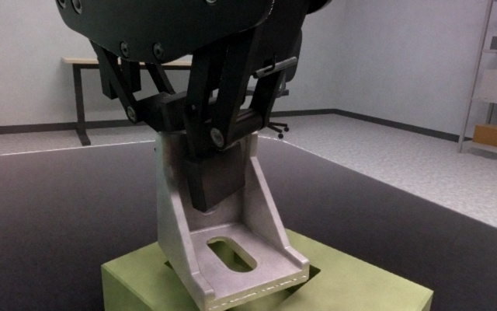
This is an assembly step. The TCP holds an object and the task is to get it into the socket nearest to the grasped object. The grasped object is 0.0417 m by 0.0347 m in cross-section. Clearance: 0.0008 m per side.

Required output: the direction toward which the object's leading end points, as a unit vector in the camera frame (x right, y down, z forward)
[-0.06, 0.96, 0.26]
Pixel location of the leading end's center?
(226, 266)
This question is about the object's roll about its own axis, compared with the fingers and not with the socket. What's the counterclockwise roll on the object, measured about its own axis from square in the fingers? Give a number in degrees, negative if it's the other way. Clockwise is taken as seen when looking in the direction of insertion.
-16
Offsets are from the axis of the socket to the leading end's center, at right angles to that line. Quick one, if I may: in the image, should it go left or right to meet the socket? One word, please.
right
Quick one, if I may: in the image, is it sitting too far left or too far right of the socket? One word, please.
left
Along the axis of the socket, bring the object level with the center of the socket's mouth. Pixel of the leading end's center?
(226, 275)
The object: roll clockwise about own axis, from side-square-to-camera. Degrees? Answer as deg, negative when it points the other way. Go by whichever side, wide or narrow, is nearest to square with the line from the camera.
-30
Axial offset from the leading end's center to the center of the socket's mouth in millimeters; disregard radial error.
3.4 mm
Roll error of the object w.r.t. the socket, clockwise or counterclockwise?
clockwise
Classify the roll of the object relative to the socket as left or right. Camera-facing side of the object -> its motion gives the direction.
left
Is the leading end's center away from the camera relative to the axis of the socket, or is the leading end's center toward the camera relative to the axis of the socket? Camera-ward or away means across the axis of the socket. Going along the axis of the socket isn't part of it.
toward
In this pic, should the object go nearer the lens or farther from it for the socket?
Farther
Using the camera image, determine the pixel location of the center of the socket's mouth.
(239, 265)
